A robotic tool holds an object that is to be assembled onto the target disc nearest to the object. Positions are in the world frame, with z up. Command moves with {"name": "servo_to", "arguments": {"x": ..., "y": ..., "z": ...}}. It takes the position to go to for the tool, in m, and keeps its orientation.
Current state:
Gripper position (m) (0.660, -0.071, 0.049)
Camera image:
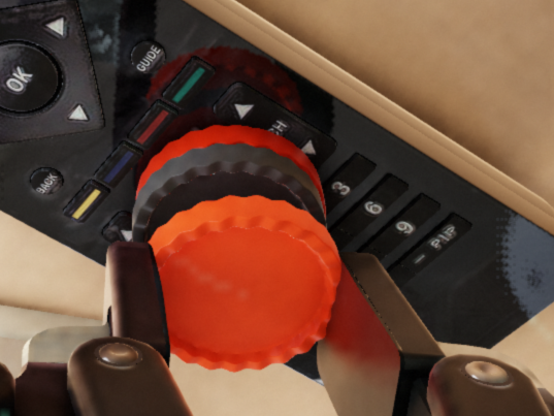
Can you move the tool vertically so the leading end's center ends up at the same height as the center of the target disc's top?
{"name": "servo_to", "arguments": {"x": 0.660, "y": -0.071, "z": 0.040}}

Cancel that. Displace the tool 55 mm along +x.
{"name": "servo_to", "arguments": {"x": 0.715, "y": -0.071, "z": 0.049}}
